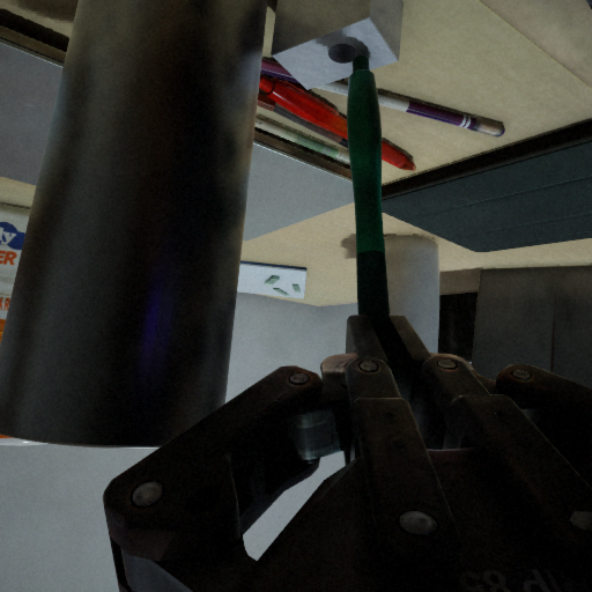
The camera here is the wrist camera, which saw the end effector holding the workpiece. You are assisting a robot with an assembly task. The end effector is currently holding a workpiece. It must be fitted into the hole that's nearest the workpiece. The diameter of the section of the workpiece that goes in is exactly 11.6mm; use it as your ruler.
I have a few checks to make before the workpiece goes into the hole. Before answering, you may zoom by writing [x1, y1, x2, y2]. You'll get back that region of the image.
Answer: [280, 30, 410, 160]
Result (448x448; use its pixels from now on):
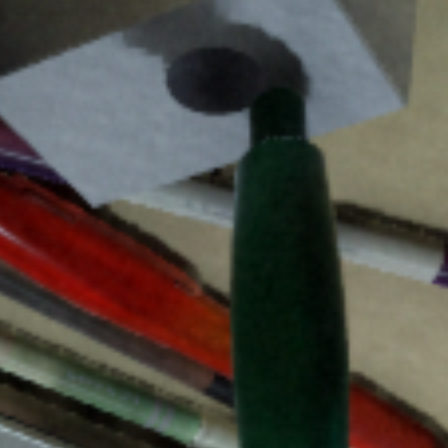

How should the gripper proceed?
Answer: Swing the workpiece's back end 7 degrees left and 5 degrees away from the camera, pivoting on its leading end. Shift the workpiece 8 mm left and 1 mm towards the camera. Then push it straight in.

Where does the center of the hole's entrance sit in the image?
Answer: [215, 81]

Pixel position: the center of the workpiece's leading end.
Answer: [277, 102]

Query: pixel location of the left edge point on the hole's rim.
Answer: [164, 78]

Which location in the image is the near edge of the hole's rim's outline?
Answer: [217, 46]

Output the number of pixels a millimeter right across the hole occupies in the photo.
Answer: 8.1

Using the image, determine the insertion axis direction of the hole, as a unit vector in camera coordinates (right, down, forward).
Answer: [0.11, -0.98, 0.15]

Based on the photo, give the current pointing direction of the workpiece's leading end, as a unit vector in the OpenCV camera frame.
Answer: [-0.01, -0.97, 0.24]

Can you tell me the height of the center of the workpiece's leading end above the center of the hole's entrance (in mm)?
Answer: 1 mm

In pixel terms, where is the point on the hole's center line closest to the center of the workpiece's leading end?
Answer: [214, 91]

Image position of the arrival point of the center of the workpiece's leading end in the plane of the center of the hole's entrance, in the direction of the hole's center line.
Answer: [277, 93]
